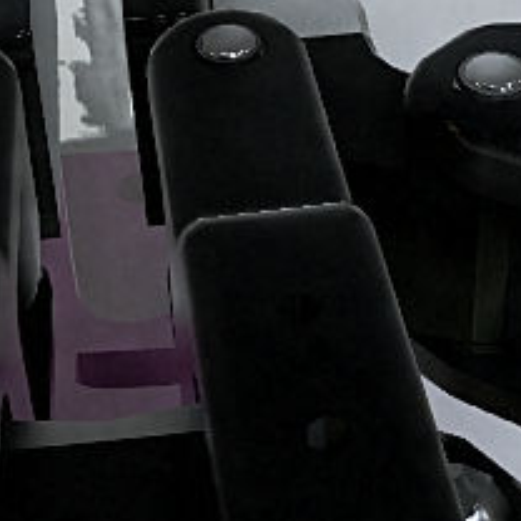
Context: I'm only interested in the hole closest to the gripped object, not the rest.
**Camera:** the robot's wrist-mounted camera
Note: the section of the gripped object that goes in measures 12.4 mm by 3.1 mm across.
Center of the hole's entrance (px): (138, 368)
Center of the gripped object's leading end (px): (132, 316)
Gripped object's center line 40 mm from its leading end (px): (102, 57)
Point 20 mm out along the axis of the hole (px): (125, 250)
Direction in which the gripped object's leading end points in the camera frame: [0.07, 0.78, 0.62]
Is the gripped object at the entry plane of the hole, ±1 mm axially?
No
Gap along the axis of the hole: 7 mm
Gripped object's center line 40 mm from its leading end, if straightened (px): (102, 52)
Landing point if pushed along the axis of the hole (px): (136, 355)
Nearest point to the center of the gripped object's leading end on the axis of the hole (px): (134, 329)
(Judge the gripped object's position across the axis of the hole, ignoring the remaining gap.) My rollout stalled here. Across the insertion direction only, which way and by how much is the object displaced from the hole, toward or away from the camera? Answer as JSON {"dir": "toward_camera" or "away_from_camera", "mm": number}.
{"dir": "away_from_camera", "mm": 2}
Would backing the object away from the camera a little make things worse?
Yes
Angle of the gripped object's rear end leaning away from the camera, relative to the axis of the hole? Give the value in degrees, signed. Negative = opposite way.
-1.1
